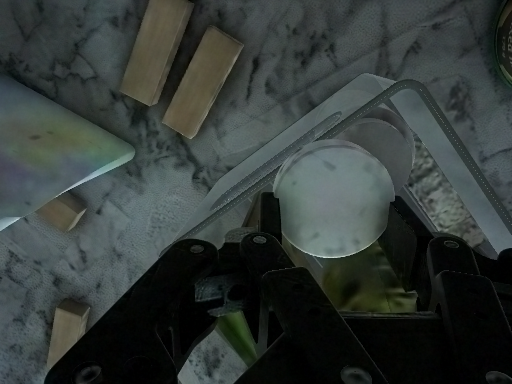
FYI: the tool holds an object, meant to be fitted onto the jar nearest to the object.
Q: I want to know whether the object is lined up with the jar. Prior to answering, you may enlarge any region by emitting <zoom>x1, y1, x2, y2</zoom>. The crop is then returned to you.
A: <zoom>210, 50, 480, 320</zoom>
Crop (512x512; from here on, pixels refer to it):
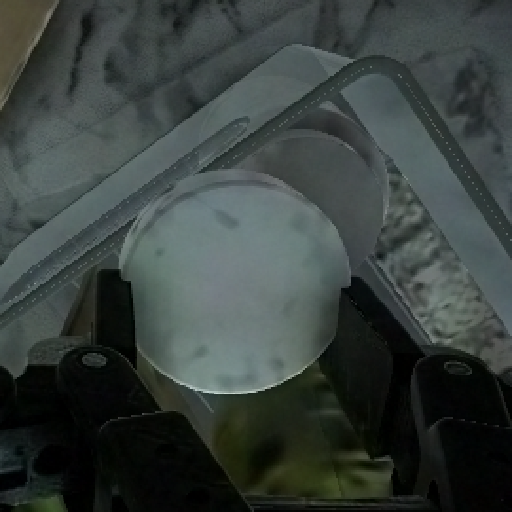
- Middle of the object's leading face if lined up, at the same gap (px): (322, 261)
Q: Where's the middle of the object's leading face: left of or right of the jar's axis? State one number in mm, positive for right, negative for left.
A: -21
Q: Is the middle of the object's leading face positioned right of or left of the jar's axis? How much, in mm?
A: Left, 21 mm
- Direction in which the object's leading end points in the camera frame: [0.01, -0.29, 0.96]
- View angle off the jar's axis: 18°
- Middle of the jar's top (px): (301, 216)
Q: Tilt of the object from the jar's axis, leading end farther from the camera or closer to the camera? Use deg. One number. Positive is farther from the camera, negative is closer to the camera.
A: 1
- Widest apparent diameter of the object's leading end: 216 px
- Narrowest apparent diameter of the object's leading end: 197 px
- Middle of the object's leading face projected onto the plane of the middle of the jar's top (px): (219, 227)
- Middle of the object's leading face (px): (225, 273)
